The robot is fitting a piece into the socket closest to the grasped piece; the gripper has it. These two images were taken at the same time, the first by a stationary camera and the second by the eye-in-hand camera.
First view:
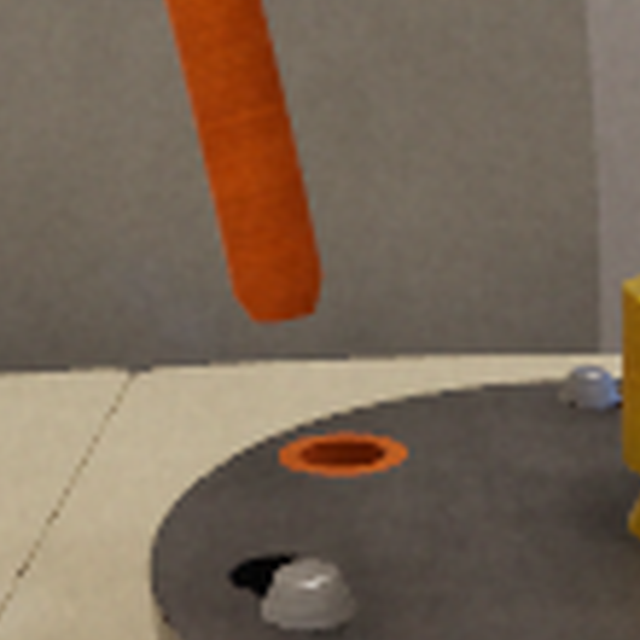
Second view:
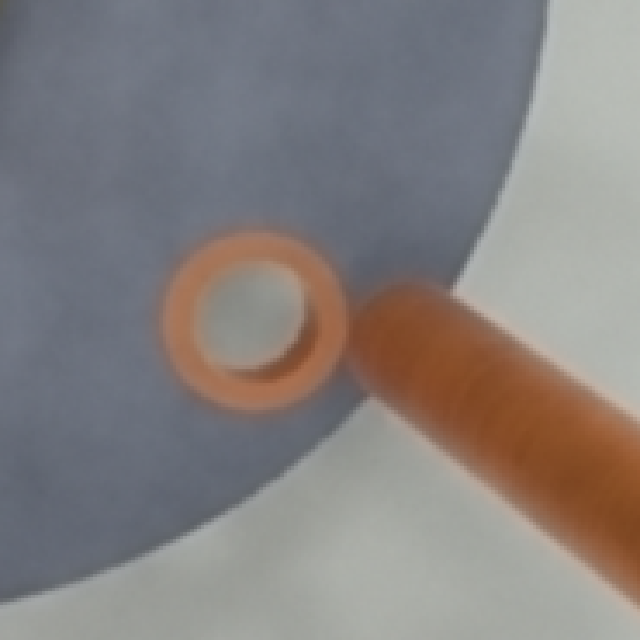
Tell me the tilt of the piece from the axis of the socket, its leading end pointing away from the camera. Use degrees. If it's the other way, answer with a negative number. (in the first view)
-2

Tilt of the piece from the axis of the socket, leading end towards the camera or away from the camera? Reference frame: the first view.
Towards

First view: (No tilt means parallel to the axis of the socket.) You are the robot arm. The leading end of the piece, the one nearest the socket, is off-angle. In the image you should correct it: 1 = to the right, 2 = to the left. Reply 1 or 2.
2

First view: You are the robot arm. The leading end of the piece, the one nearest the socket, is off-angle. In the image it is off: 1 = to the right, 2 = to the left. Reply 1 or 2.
1

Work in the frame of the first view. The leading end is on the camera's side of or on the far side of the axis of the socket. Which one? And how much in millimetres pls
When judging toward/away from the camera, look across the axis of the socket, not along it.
5 mm to the camera's side

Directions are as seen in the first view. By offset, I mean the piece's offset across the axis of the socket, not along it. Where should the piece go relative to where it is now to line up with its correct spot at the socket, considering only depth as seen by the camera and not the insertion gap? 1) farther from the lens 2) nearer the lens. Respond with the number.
1

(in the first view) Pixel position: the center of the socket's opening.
(342, 453)

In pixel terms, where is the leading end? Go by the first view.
(283, 315)

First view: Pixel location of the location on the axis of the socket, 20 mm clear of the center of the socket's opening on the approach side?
(334, 310)

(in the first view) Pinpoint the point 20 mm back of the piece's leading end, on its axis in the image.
(252, 163)

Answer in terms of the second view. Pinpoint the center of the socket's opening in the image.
(257, 322)

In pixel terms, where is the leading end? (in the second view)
(393, 331)

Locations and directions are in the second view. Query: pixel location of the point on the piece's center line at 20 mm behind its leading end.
(483, 397)

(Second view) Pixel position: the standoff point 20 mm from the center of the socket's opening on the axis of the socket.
(310, 373)

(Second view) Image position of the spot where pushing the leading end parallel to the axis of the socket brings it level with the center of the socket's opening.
(332, 282)

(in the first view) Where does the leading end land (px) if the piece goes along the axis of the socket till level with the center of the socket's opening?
(294, 467)

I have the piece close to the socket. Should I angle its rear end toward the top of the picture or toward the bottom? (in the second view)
Top

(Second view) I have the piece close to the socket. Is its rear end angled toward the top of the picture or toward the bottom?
Bottom
